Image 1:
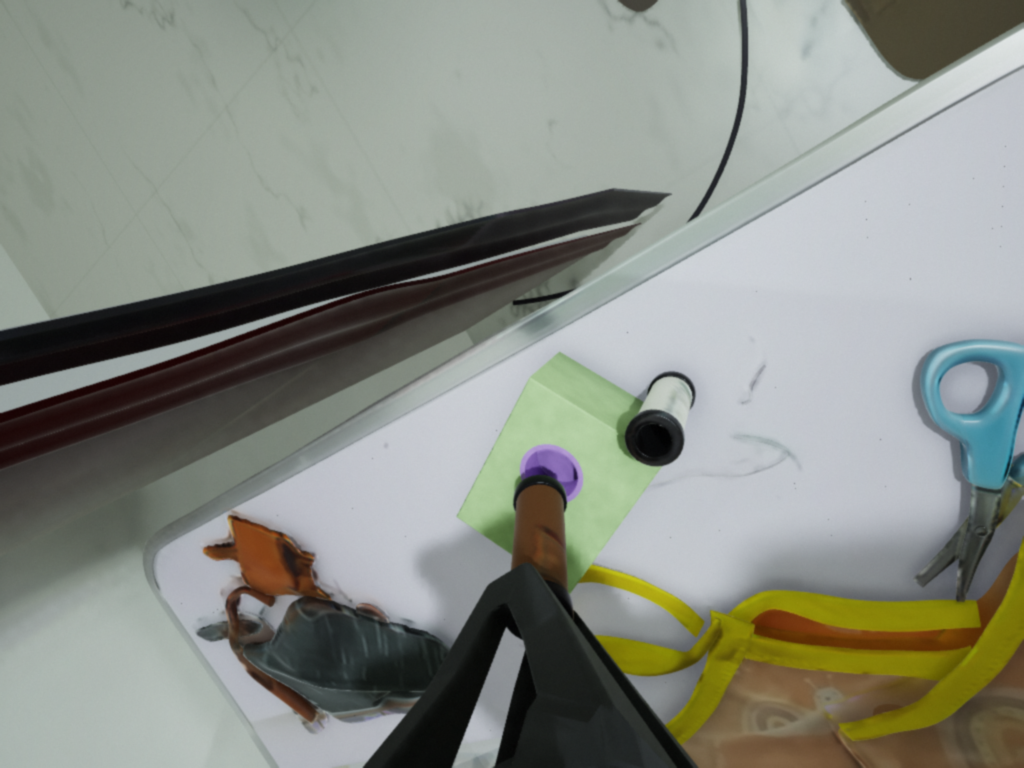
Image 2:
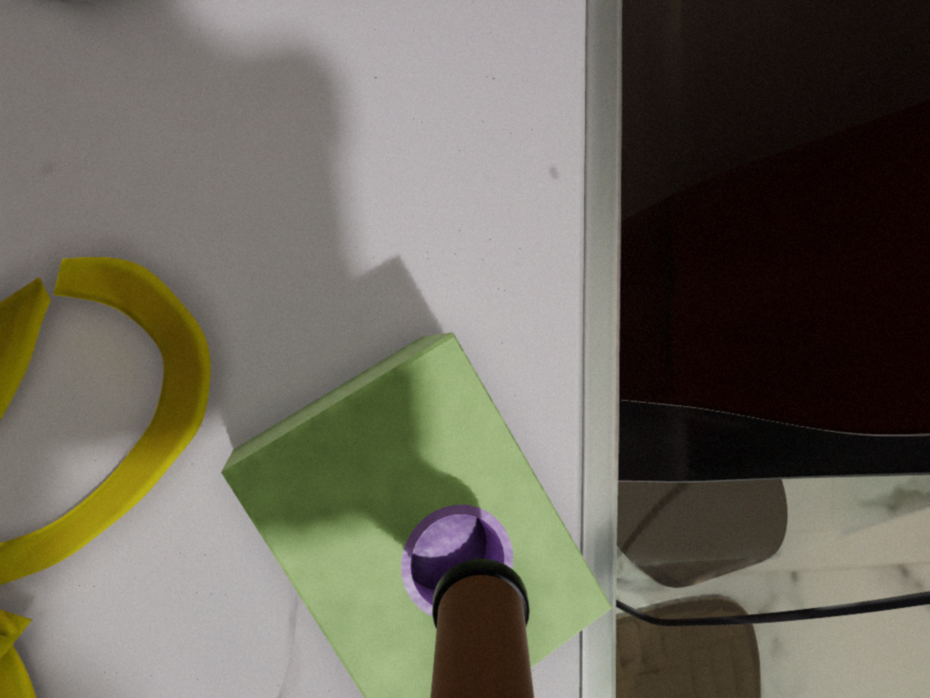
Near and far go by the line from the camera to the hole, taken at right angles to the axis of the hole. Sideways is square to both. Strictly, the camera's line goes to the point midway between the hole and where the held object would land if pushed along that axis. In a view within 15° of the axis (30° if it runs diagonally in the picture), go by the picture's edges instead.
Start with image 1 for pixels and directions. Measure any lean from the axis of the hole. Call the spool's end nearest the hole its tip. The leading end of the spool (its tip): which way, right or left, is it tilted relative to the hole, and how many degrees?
Left, 18°
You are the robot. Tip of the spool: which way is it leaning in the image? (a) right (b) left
b
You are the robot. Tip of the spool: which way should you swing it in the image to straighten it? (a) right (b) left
a
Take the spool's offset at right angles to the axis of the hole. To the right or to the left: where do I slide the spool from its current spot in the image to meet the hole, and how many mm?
To the left, 1.1 mm
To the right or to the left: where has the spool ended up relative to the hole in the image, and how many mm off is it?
To the right, 1.1 mm
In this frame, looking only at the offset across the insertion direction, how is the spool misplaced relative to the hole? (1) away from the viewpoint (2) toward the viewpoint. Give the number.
2
